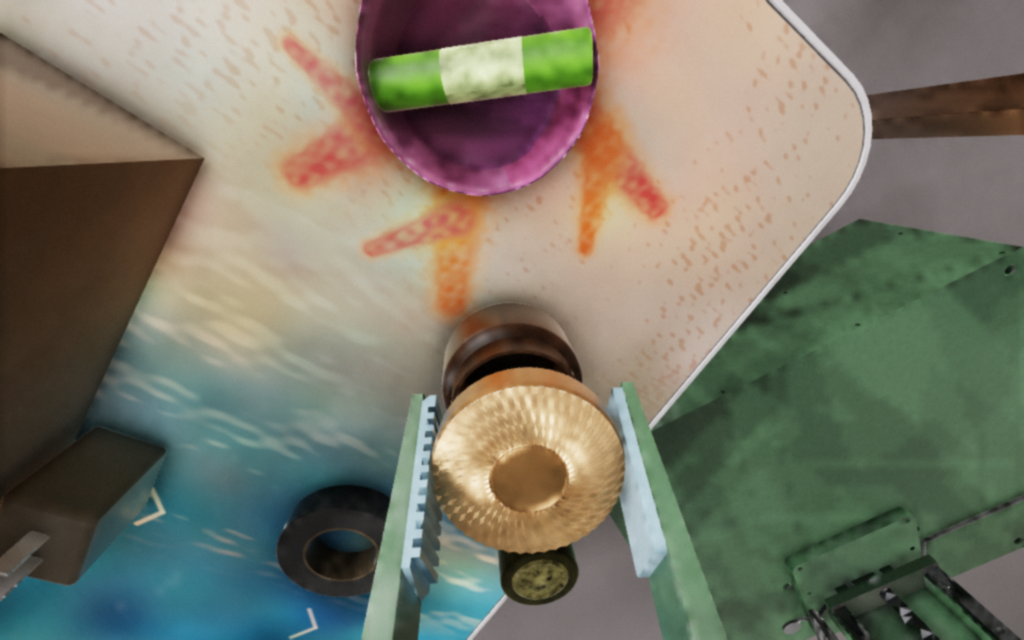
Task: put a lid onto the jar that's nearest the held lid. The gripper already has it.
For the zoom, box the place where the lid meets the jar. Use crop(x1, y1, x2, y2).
crop(400, 250, 730, 580)
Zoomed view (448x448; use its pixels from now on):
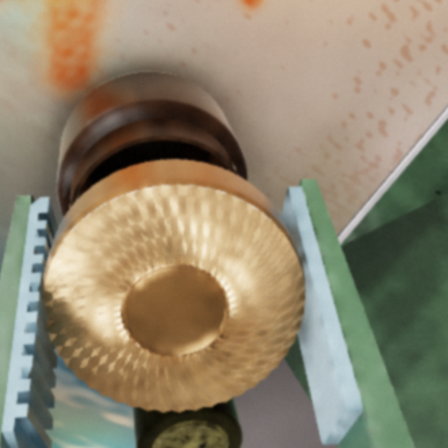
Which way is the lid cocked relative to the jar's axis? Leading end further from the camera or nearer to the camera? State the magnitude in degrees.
7° further
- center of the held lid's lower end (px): x=171, y=272
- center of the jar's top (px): x=159, y=215
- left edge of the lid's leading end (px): x=52, y=292
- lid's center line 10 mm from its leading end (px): x=174, y=299
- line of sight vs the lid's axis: 33°
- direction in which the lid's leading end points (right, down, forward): [-0.02, -0.27, 0.96]
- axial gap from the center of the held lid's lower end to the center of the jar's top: 22.2 mm
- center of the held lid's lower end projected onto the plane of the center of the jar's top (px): x=160, y=215
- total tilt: 8°
